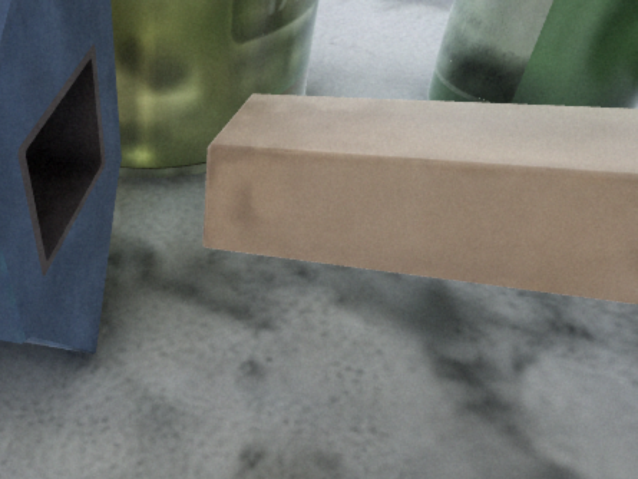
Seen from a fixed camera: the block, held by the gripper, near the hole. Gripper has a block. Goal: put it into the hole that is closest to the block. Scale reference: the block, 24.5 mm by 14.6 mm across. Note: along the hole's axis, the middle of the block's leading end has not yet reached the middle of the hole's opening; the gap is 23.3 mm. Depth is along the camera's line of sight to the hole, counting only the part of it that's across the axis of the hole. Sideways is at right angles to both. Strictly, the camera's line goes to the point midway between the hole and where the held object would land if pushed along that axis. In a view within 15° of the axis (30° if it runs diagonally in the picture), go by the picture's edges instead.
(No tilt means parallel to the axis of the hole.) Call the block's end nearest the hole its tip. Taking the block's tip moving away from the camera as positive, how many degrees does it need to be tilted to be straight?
-5°

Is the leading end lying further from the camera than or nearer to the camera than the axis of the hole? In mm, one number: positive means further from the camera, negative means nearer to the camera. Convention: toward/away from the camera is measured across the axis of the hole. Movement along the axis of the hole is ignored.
5.6

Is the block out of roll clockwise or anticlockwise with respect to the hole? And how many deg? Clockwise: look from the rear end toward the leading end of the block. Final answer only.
Clockwise, 11 degrees

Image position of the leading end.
[227, 167]

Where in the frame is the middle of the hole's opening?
[69, 159]

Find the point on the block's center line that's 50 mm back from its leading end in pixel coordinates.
[632, 201]

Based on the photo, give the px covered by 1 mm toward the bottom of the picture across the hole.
7.0

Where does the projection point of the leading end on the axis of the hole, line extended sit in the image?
[221, 171]

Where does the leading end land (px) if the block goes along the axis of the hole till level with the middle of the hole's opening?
[81, 156]

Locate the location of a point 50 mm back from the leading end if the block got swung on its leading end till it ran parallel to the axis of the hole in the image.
[618, 197]
